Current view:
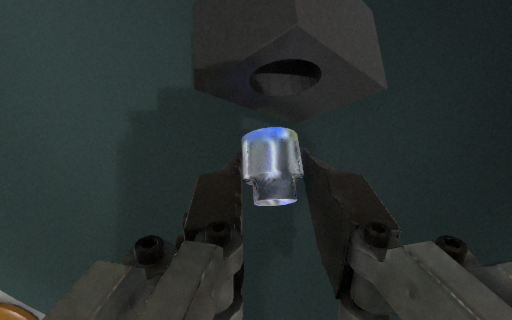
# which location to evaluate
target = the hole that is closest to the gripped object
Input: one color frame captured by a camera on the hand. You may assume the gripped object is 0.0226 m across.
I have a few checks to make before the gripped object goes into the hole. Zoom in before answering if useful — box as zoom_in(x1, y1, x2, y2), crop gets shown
zoom_in(160, 20, 420, 280)
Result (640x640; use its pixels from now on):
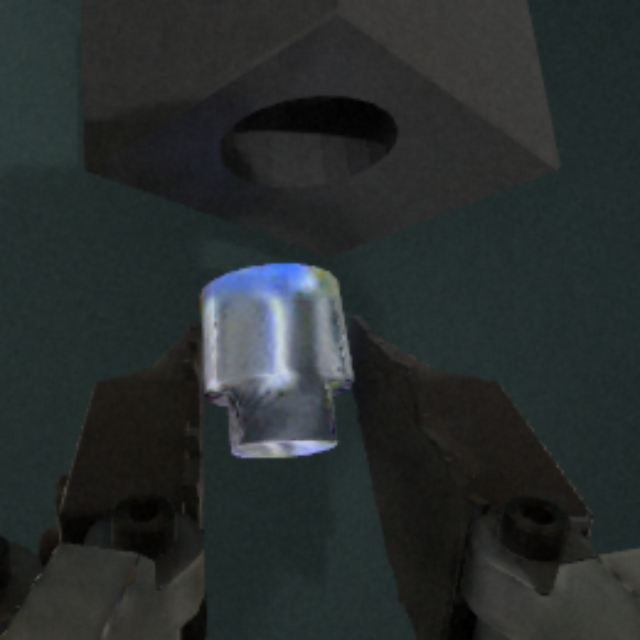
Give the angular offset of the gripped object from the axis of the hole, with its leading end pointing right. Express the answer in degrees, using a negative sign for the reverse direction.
-1
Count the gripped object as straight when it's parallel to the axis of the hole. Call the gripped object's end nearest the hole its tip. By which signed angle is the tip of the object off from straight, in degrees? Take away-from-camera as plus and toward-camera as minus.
+3°
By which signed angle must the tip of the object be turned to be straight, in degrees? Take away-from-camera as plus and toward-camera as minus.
-3°
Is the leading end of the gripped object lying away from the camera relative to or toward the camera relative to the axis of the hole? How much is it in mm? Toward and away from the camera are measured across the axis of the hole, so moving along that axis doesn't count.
7.9 mm away
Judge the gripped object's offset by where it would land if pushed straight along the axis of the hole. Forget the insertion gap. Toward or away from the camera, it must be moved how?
Toward the camera
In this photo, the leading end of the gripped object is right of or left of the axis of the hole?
left
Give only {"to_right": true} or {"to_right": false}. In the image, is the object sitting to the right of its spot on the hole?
{"to_right": false}
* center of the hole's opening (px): [307, 146]
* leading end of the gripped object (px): [268, 286]
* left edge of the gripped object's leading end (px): [200, 294]
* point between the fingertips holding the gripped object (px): [273, 332]
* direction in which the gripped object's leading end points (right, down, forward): [-0.08, -0.95, 0.31]
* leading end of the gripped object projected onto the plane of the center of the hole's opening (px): [258, 176]
